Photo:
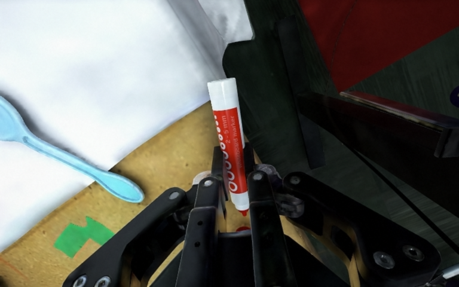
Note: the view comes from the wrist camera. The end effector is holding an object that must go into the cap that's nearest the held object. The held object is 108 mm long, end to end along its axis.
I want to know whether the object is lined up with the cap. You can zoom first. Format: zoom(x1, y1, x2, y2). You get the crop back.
zoom(200, 170, 300, 270)
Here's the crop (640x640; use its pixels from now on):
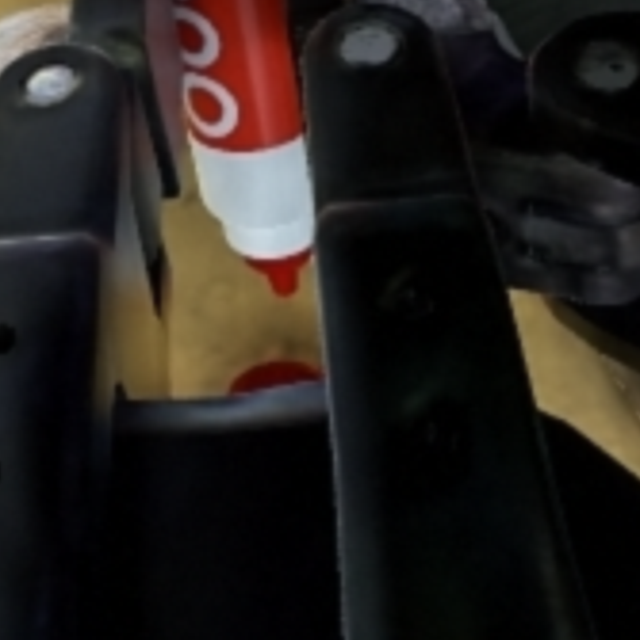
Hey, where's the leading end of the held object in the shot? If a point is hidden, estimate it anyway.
(285, 288)
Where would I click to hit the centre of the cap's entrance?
(285, 403)
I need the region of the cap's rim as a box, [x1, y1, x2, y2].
[235, 367, 335, 443]
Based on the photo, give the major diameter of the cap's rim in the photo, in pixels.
101 px
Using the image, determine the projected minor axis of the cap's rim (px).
76 px
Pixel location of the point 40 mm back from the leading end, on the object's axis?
(238, 19)
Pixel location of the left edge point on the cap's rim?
(234, 403)
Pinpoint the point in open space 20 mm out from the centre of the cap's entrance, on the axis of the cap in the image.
(283, 282)
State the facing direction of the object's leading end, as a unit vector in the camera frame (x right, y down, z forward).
[0.17, 0.92, 0.35]
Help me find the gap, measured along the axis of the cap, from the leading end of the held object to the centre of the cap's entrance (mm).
19.2 mm
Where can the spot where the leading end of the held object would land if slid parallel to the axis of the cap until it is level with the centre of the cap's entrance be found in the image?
(286, 404)
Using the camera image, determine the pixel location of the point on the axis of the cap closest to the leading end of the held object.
(283, 287)
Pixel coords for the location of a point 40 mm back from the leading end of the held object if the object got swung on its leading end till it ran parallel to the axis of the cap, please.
(281, 13)
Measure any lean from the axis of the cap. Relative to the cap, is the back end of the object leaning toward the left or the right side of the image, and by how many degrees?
Toward the left side, 7 degrees
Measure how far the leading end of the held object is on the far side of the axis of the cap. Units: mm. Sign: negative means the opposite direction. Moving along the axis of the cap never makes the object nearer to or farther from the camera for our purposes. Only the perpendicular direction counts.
-0.1
